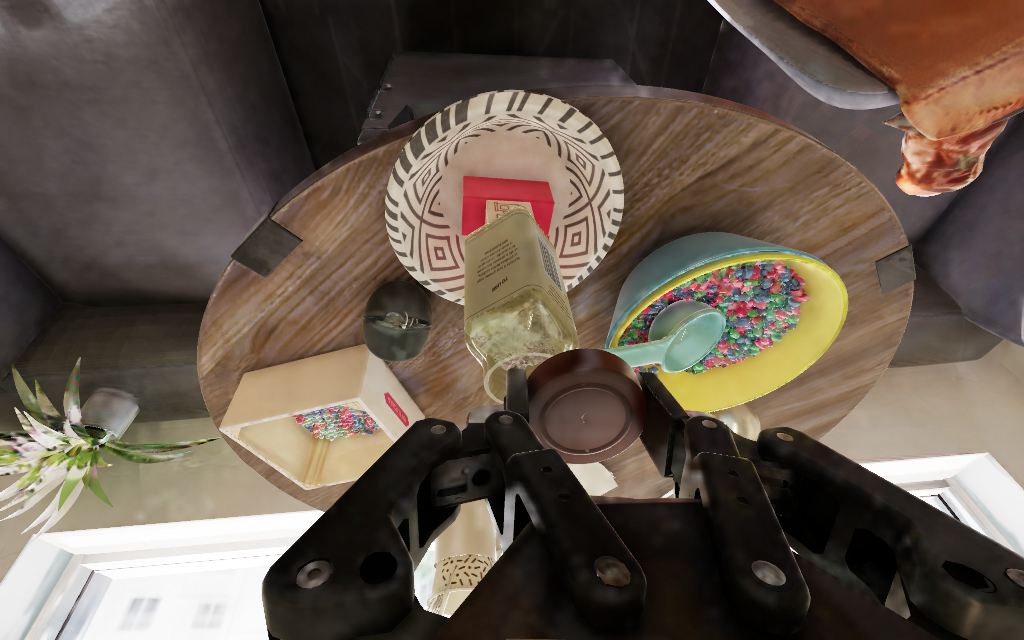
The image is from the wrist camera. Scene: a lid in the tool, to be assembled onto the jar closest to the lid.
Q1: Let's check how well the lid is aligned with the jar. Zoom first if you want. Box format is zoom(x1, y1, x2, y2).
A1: zoom(390, 190, 730, 530)
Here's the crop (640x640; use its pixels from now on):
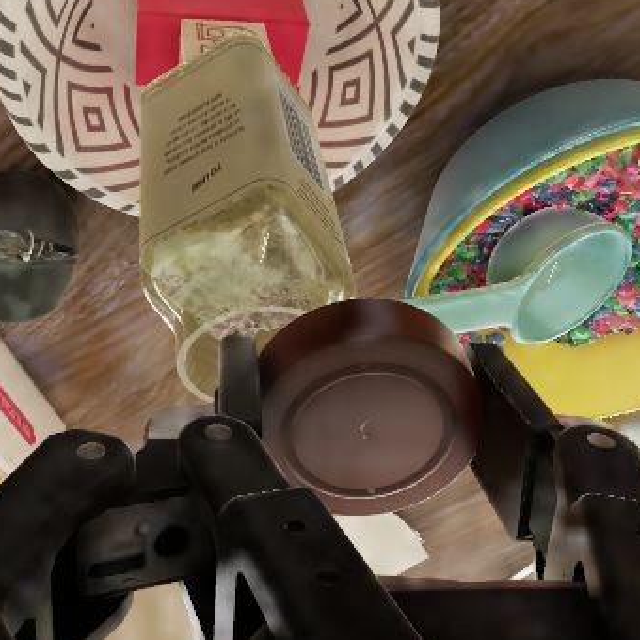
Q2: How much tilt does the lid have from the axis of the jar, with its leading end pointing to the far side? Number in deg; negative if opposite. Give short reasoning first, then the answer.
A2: If it were straight, the lid would be seen about 56° from end-on
It's seen about 41° from end-on
Its rear end leans 56 - 41 = 15° to the near side, so its leading end points to the far side
So: 15
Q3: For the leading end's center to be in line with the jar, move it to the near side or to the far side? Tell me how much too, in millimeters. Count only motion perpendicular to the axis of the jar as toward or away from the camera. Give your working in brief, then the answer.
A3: Leading end at (357, 391), jar at (260, 361)
Gap along the axis ≈ 19.5 mm
Pushed straight on, it lands at (340, 317)
Its miss has a component of 30.2 px to the near side
Scale that way ≈ 2.78 px/mm
Offset = 30.2 / 2.78 = 10.9 mm
So: 10.9 mm to the far side
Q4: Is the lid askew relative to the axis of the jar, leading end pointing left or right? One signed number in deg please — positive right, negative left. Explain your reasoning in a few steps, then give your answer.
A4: Leading end at (357, 391)
10 mm back along its center line: (365, 425)
If it were straight, that would be at (367, 434)
The difference has a component of 1.0 px left
At about 5.26 px/mm, that's 1.0 / 5.26 = 0.2 mm
Its rear end leans asin(0.2 / 10) = 1° that way, so its leading end points right
So: 1
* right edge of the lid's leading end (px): (471, 373)
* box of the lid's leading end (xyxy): [247, 297, 468, 472]
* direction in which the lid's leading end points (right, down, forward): [-0.01, -0.50, 0.87]
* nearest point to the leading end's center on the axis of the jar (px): (269, 435)
